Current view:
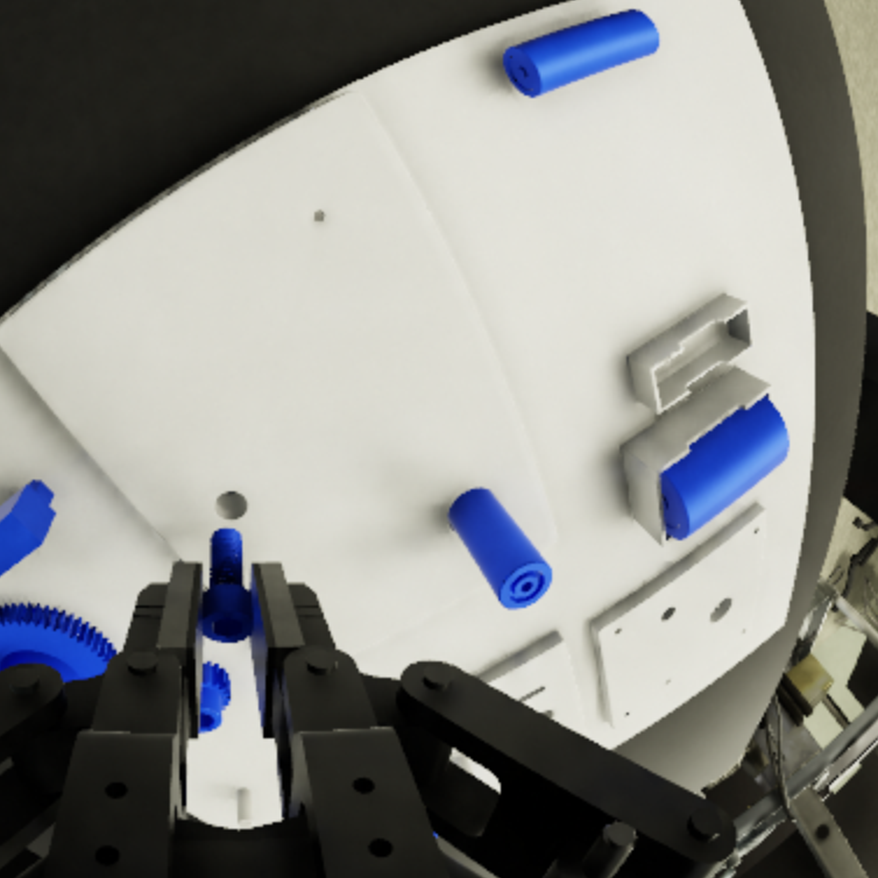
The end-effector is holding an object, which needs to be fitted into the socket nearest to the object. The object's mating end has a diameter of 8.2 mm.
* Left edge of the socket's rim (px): (214, 506)
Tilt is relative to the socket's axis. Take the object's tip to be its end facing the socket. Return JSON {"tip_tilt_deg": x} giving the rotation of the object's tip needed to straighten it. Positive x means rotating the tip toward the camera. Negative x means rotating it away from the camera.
{"tip_tilt_deg": -11}
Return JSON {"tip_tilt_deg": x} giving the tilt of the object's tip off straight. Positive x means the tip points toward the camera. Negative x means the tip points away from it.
{"tip_tilt_deg": 11}
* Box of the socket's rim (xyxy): [214, 491, 247, 520]
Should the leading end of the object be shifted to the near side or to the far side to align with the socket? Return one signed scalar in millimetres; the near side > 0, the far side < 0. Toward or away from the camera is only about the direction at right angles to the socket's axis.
3
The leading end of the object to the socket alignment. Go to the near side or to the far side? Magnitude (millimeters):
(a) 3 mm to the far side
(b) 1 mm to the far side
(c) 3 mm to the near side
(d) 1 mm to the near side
c
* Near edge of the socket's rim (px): (230, 491)
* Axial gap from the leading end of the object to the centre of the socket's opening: 11 mm
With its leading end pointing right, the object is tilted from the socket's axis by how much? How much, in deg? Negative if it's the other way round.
1
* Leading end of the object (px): (226, 538)
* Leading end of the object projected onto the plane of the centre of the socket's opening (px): (225, 516)
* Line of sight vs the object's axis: 45°
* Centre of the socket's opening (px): (230, 506)
